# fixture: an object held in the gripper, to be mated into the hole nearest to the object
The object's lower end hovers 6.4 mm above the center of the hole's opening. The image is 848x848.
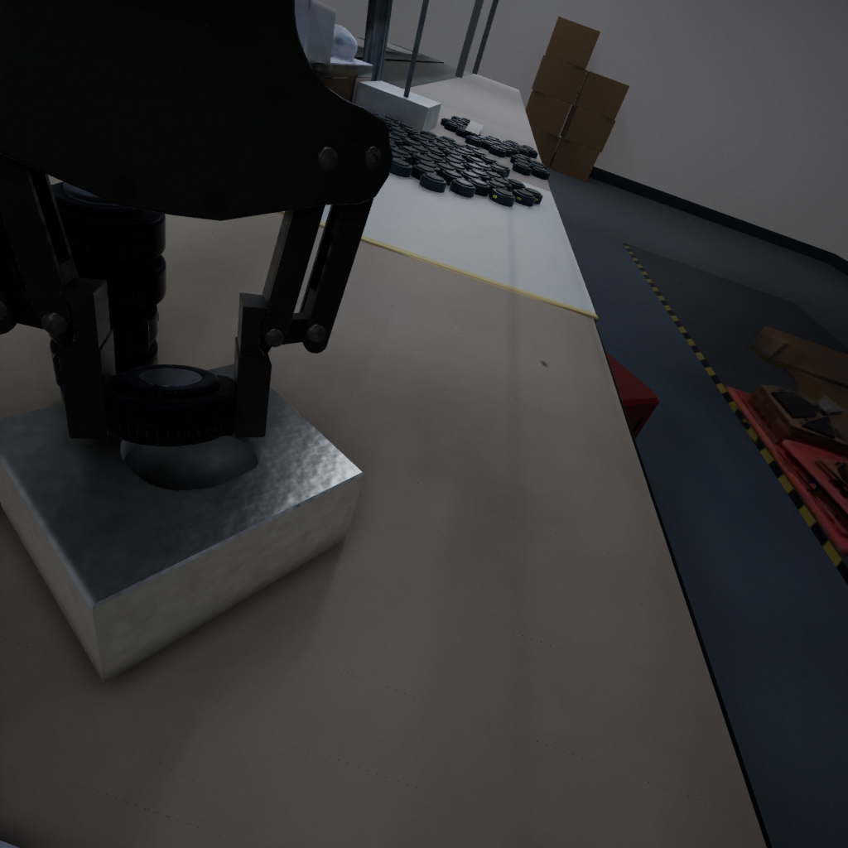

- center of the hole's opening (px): (194, 445)
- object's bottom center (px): (176, 422)
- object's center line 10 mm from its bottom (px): (175, 385)
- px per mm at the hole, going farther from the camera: 2.6
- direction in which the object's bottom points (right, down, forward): [-0.16, 0.92, 0.36]
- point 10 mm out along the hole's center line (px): (195, 415)
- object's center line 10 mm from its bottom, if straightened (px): (176, 390)
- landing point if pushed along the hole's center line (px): (176, 441)
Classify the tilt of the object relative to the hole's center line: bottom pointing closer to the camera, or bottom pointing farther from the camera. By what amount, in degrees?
17° closer
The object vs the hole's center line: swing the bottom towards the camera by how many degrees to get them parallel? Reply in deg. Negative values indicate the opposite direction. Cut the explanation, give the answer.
-17
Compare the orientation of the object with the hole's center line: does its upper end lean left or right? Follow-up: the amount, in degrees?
1° left
